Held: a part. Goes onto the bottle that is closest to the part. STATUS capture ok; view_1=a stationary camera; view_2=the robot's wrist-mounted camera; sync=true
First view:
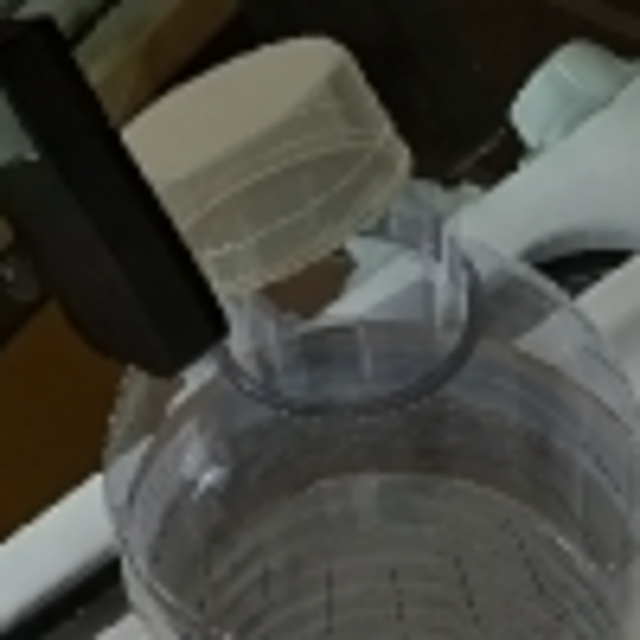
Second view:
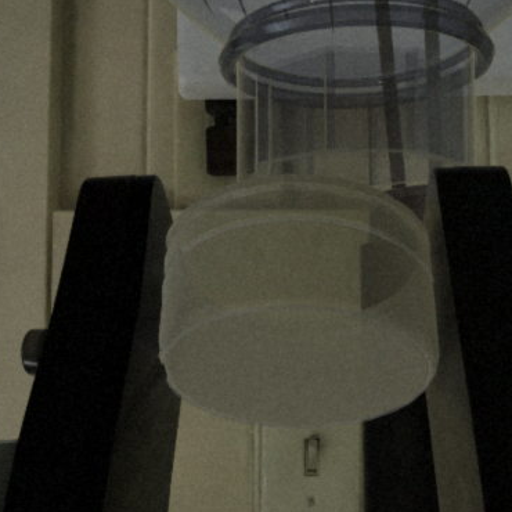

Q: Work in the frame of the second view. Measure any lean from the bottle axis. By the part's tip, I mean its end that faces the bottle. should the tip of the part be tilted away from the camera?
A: no

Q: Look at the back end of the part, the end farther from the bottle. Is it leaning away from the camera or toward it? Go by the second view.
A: Toward it

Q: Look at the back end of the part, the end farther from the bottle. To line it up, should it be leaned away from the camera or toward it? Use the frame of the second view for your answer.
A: Away

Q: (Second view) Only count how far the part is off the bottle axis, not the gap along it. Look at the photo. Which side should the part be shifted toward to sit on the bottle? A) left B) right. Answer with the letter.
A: B

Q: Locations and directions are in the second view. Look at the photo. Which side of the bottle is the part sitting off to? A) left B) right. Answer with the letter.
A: A

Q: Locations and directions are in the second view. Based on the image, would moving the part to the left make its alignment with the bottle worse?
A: Yes
